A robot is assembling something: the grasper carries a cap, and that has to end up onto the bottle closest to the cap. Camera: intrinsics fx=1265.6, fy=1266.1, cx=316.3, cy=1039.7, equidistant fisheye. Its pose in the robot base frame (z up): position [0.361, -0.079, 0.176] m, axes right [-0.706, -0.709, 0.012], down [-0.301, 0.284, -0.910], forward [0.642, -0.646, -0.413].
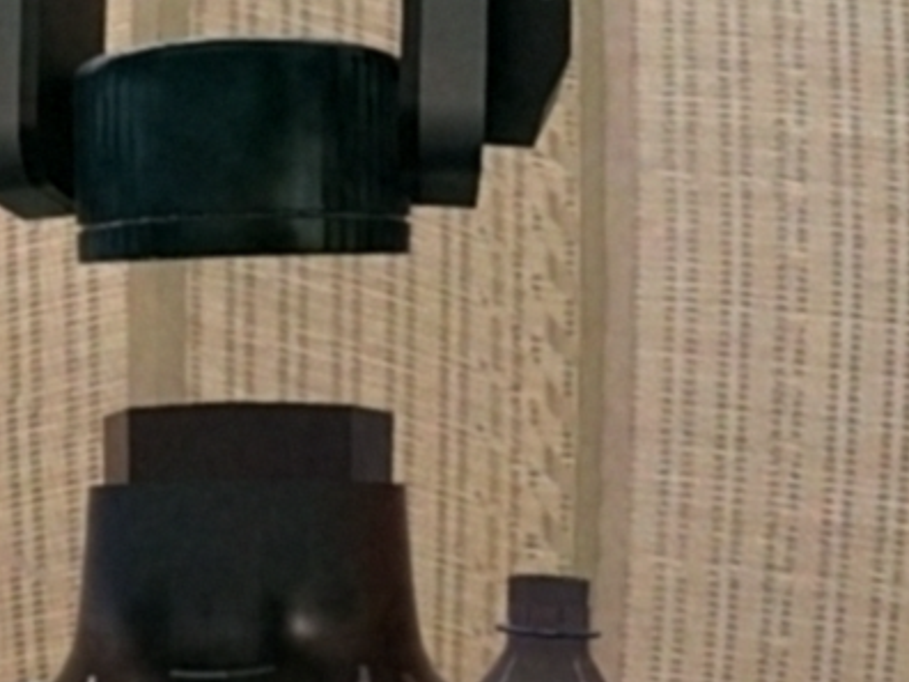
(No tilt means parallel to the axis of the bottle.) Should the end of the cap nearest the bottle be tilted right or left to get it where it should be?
left
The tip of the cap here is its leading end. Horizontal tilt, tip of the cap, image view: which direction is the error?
Right
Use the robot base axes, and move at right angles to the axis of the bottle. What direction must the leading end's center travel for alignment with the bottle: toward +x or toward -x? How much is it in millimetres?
7 mm -x
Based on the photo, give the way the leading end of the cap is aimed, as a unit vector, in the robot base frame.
[0.11, -0.14, -0.98]
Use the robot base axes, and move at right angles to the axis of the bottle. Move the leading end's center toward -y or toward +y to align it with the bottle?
+y
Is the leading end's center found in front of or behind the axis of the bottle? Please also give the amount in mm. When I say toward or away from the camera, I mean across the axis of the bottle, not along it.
Unclear from this view: probably between 1 mm behind and 13 mm behind. A closer look or another angle would help.
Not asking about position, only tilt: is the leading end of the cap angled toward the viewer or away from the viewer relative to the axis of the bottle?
Away
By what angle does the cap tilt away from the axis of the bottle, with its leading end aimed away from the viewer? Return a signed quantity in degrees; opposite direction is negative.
10
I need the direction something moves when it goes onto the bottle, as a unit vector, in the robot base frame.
[0.00, 0.00, -1.00]
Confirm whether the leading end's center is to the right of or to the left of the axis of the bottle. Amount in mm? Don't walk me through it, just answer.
1 mm left
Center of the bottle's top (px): [248, 410]
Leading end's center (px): [244, 256]
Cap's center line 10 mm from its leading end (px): [241, 152]
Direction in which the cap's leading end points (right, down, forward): [0.01, 0.82, 0.57]
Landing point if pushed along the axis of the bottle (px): [242, 417]
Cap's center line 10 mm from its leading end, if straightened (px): [245, 155]
